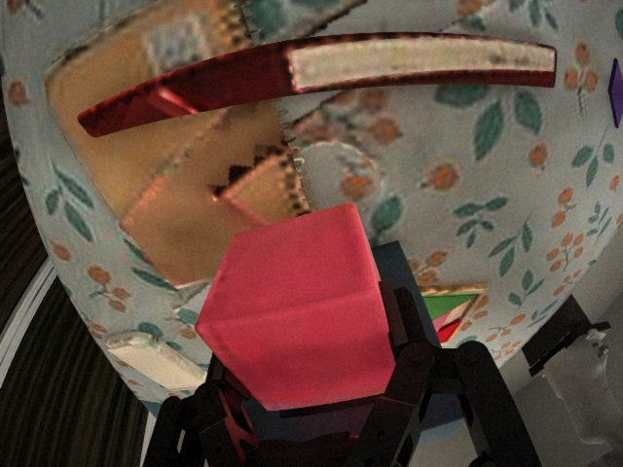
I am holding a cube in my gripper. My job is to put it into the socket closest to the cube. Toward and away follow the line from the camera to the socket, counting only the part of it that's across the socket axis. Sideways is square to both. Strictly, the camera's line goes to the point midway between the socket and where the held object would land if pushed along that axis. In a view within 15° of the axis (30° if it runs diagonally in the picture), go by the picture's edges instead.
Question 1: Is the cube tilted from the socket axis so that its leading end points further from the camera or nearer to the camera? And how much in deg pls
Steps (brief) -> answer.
Leading end at (332, 348)
50 mm back along its center line: (303, 284)
If it were straight, that would be at (306, 296)
The difference has a component of 13.2 px further from the camera
At about 1.61 px/mm, that's 13.2 / 1.61 = 8.2 mm
Its tail end leans asin(8.2 / 50) = 9° that way, so its leading end points nearer to the camera
Answer: Nearer, 9 degrees
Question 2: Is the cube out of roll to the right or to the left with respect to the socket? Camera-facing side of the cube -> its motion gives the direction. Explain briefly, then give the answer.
Across its leading end, its midline runs from (273, 359) to (395, 333)
Matched to the socket, that would run from (273, 361) to (395, 332)
So it's rolled about 2° to the left
Answer: Left
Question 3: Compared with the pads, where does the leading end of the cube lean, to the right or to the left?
Left
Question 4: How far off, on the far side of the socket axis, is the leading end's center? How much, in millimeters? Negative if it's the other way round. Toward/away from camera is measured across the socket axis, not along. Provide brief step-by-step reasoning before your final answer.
Leading end at (332, 348), socket at (331, 360)
Gap along the axis ≈ 30.5 mm
Pushed straight in, it lands at (343, 369)
Its miss has a component of 14.0 px nearer to the camera
Scale that way ≈ 1.31 px/mm
Offset = 14.0 / 1.31 = 10.7 mm
Answer: -10.7
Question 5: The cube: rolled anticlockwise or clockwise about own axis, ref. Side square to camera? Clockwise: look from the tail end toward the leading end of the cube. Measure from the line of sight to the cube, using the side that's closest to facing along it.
Clockwise
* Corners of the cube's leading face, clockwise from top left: (278, 317), (384, 292), (408, 387), (267, 412)
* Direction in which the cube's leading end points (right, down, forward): [0.31, 0.83, 0.47]
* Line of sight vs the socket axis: 29 degrees
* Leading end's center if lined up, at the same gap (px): (319, 338)
